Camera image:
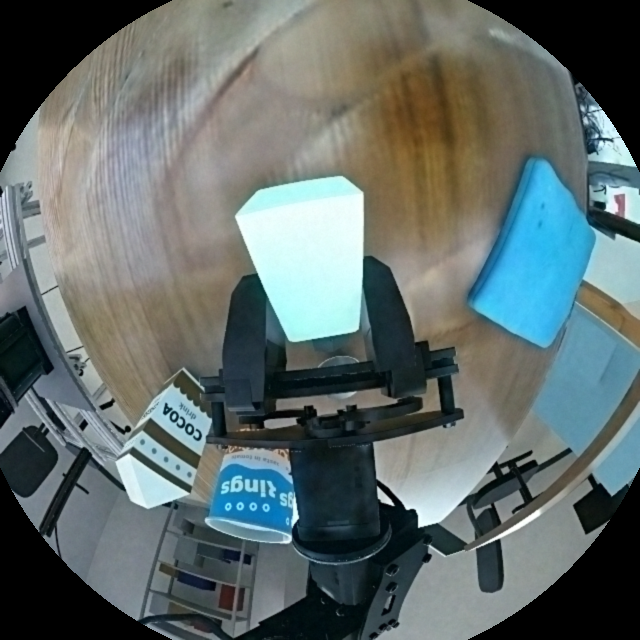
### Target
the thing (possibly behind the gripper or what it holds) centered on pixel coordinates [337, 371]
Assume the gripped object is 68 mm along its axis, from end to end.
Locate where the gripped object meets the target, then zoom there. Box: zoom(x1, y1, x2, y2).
zoom(180, 160, 510, 490)
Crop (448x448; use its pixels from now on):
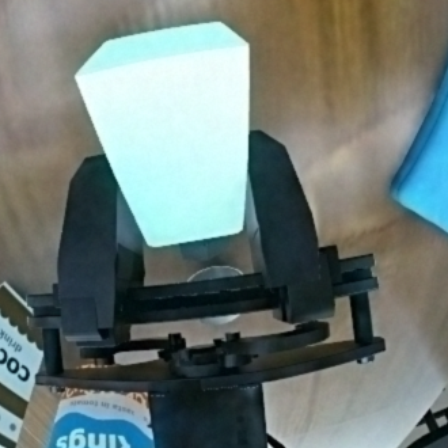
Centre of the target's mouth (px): (214, 286)
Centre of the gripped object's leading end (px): (200, 237)
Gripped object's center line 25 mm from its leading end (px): (190, 180)
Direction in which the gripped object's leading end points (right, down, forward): [0.14, 0.74, 0.66]
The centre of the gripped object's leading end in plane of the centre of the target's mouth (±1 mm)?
No
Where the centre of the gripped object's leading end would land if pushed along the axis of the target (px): (215, 293)
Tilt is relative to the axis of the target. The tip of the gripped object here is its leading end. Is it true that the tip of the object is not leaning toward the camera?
Yes
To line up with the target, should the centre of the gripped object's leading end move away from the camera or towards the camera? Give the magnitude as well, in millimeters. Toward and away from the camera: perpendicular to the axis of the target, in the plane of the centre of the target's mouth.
4 mm away
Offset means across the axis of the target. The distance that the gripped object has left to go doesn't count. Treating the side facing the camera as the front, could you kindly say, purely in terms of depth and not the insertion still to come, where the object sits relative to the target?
In front of it
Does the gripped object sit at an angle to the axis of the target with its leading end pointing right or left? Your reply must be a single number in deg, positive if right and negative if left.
-4
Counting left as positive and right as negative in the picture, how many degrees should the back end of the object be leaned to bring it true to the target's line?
4°
